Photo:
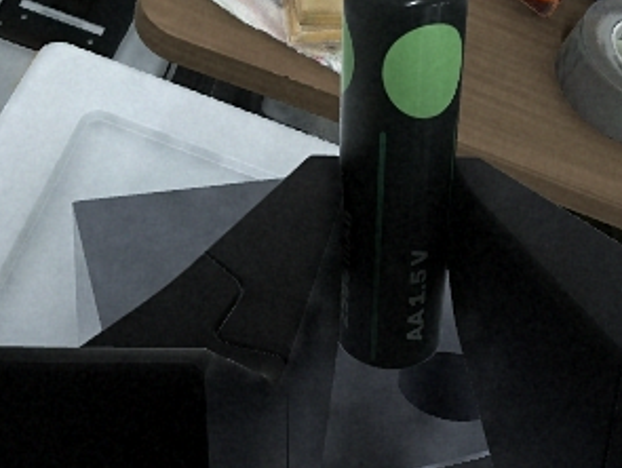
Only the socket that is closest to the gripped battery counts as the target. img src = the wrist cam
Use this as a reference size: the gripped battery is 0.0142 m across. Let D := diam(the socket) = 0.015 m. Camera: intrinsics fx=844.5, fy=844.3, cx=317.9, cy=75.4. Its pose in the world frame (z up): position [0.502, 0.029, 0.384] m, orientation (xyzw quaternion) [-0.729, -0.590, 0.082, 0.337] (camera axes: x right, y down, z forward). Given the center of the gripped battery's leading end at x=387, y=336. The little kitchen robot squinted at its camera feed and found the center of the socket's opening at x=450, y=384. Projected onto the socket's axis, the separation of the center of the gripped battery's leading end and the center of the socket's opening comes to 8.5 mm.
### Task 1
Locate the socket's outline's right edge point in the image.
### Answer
x=505, y=393
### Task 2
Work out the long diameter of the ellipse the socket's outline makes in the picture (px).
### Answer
109
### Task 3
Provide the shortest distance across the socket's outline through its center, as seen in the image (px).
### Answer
67
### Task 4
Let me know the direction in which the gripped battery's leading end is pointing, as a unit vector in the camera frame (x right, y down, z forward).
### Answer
[-0.01, 0.93, 0.37]
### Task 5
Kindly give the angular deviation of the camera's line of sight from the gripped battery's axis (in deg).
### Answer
51
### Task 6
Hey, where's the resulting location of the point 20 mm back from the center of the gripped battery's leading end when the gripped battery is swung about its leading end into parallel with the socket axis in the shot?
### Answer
x=399, y=202
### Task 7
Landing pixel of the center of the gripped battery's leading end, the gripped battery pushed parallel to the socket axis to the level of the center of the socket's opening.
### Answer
x=383, y=389
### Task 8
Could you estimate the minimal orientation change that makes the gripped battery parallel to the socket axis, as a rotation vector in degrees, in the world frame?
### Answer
[-3, -3, -2]
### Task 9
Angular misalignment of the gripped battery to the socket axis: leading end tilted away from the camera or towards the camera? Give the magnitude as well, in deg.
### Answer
4 deg away
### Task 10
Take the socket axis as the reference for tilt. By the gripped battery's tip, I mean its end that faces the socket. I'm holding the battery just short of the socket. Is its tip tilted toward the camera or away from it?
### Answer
Away from the camera.
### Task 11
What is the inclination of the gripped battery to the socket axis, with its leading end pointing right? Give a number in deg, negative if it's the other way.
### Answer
2
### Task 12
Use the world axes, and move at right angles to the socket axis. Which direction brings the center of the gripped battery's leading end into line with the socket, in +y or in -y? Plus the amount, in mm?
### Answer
10 mm +y
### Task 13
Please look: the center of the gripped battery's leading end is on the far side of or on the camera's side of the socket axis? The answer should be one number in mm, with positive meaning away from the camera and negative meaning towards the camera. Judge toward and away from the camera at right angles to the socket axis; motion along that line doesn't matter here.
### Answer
-3
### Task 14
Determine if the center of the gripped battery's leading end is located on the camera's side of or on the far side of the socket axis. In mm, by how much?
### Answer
3 mm to the camera's side
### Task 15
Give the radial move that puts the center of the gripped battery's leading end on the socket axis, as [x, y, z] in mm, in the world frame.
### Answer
[1.8, 9.5, 1.4]
